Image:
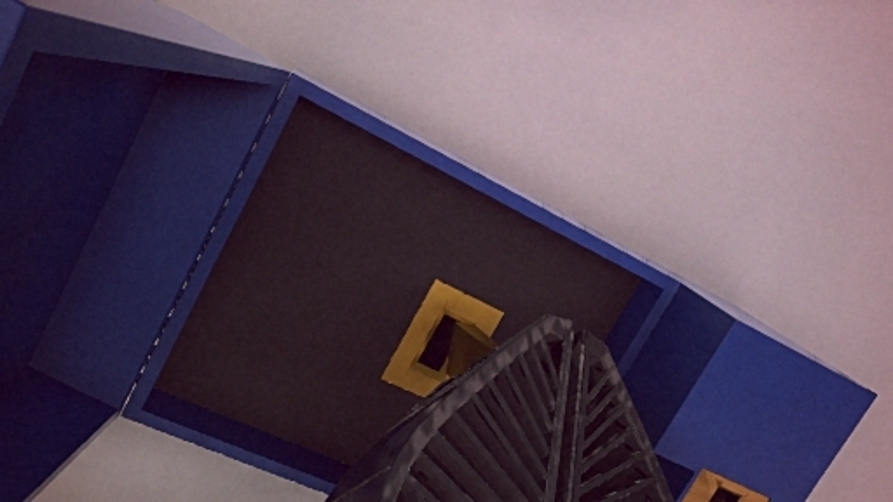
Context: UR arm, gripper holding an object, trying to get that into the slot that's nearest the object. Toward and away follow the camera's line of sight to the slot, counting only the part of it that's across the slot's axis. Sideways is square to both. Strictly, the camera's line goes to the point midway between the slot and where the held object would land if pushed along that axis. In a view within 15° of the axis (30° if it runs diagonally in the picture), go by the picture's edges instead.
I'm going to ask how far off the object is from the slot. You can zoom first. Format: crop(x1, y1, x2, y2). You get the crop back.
crop(350, 290, 530, 470)
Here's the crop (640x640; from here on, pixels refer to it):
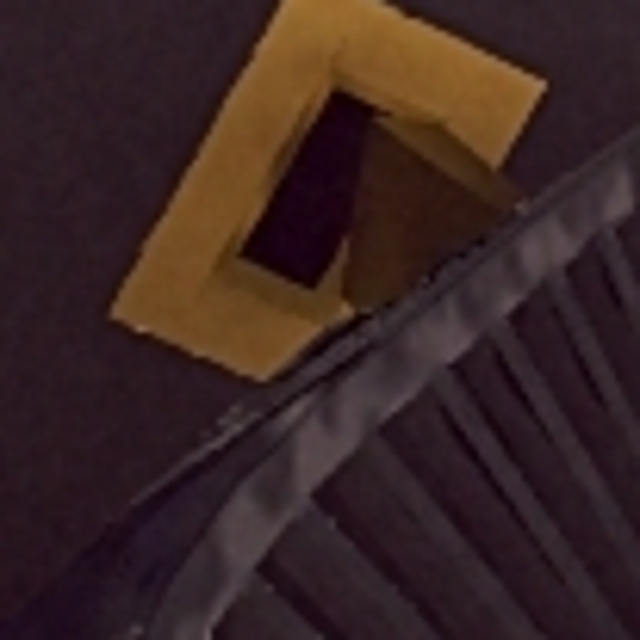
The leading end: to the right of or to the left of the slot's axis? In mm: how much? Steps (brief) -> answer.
Leading end at (388, 208), slot at (328, 199)
Gap along the axis ≈ 4.9 mm
Pushed straight in, it lands at (374, 178)
Its miss has a component of 50.6 px right
Scale that way ≈ 15.97 px/mm
Offset = 50.6 / 15.97 = 3.2 mm
Answer: Right, 3.2 mm
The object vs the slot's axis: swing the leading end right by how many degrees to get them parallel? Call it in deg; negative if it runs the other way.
7
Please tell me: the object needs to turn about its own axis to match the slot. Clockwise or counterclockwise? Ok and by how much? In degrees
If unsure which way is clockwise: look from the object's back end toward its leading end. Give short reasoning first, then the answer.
Across its leading end, its midline runs from (373, 298) to (403, 118)
Matched to the slot, that would run from (346, 291) to (431, 126)
So it's rolled about 18° counterclockwise
Answer: Clockwise, 18 deg
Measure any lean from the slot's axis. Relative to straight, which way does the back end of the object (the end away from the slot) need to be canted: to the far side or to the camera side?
Far side
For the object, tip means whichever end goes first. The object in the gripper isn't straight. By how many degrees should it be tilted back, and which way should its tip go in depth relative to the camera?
5°, tip toward the camera
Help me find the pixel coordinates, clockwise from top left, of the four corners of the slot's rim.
(332, 75), (437, 126), (324, 320), (218, 272)
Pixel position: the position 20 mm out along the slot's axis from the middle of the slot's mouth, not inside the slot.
(387, 336)
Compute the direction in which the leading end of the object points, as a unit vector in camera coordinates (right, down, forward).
[-0.25, -0.13, 0.96]
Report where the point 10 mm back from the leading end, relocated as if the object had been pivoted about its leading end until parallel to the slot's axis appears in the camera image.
(421, 275)
